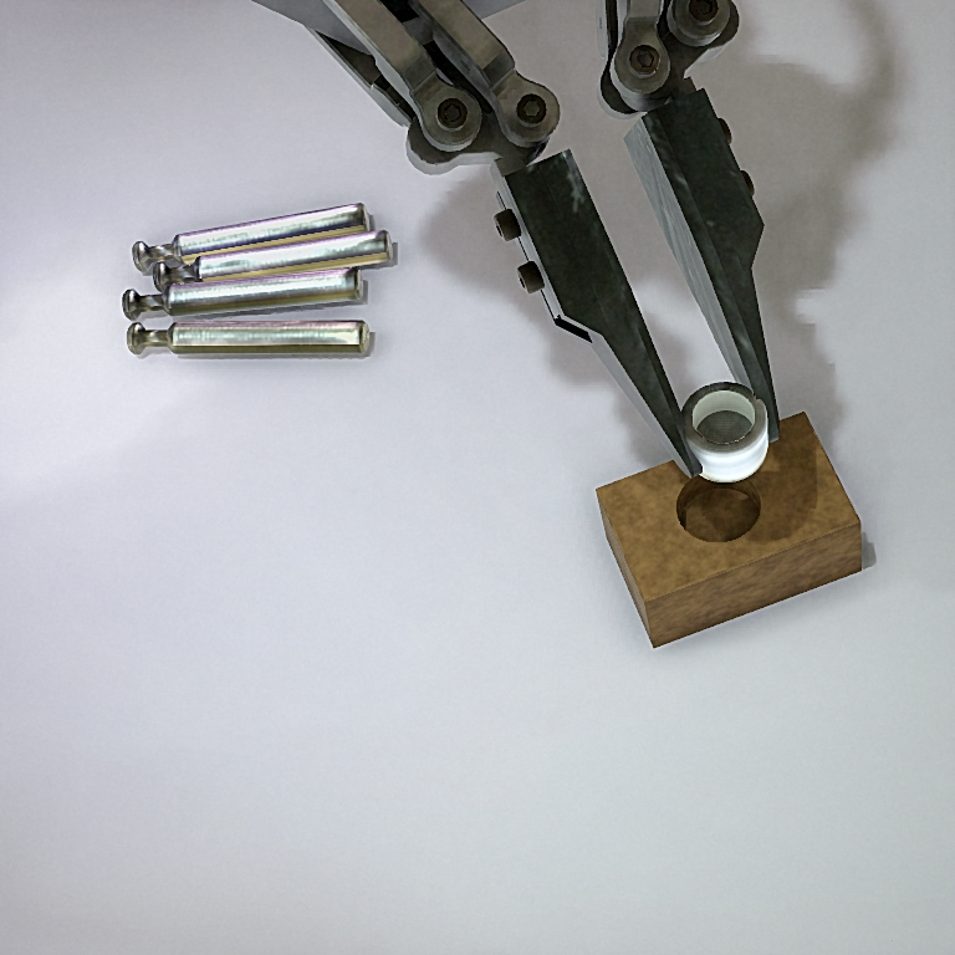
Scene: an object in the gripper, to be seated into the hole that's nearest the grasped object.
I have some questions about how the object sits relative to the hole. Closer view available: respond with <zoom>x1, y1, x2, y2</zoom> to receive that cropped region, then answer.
<zoom>650, 360, 910, 620</zoom>
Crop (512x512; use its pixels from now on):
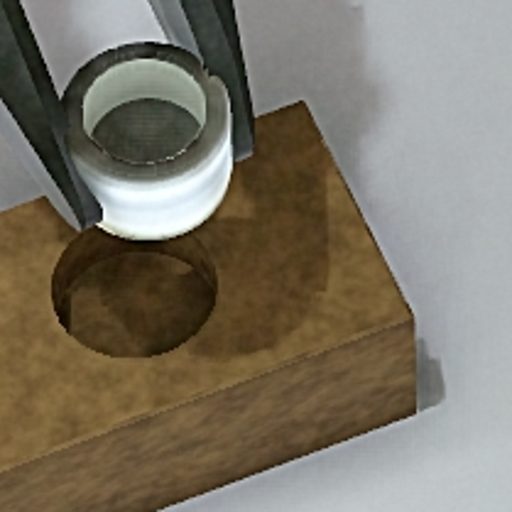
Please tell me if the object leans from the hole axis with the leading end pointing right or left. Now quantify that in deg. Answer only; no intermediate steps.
1° left
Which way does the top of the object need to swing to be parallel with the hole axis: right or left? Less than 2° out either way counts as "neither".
neither
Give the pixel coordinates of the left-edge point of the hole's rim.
[50, 296]
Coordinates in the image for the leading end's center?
[150, 179]
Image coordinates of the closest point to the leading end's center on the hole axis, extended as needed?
[114, 138]
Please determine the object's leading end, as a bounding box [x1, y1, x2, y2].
[70, 111, 230, 248]
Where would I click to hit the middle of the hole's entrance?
[134, 286]
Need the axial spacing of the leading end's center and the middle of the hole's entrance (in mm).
26.7
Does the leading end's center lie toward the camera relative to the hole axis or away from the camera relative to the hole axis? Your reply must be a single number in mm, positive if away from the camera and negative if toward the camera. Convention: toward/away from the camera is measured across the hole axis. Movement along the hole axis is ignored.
-4.8
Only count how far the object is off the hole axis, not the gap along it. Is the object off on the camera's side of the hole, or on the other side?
the camera's side
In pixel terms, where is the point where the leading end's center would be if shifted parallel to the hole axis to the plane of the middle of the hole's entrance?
[167, 325]
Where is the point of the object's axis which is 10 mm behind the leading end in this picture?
[144, 120]
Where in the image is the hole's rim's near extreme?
[142, 358]
